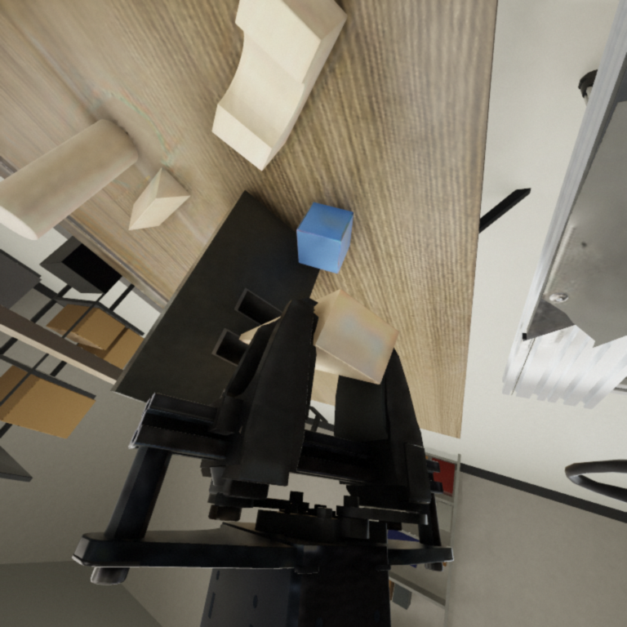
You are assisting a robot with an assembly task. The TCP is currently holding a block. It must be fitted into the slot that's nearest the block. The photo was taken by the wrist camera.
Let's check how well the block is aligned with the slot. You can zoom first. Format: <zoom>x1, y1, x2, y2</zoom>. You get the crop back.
<zoom>150, 220, 430, 500</zoom>
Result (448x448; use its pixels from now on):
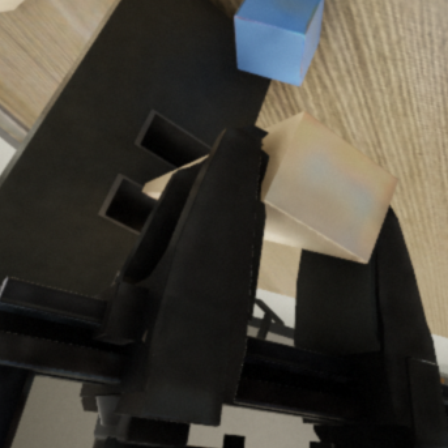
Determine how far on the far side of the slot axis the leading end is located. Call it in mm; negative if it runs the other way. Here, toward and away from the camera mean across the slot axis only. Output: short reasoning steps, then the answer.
Leading end at [176, 205], slot at [154, 217]
Gap along the axis ≈ 4.9 mm
Pushed straight in, it lands at [170, 206]
Its miss has a component of 18.2 px away from the camera
Scale that way ≈ 2.44 px/mm
Offset = 18.2 / 2.44 = 7.5 mm
So: 7.5
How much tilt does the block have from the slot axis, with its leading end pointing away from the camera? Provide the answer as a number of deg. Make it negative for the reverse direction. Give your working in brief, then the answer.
If it were straight, the block would be seen about 28° from end-on
It's seen about 21° from end-on
Its back end leans 28 - 21 = 7° toward the camera, so its leading end points away from the camera
So: 7
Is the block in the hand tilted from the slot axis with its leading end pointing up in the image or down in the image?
Up
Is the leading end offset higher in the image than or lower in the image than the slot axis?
Higher
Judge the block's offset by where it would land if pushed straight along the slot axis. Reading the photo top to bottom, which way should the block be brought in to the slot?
Toward the bottom
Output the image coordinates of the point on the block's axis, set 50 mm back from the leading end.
[240, 200]
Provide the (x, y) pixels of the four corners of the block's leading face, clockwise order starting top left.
[145, 182], [210, 217], [206, 226], [140, 192]
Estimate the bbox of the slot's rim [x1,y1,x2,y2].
[104, 177, 198, 254]
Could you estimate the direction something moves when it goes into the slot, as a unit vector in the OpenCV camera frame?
[-0.62, 0.20, 0.76]
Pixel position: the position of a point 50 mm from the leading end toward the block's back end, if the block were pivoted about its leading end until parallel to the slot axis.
[258, 186]
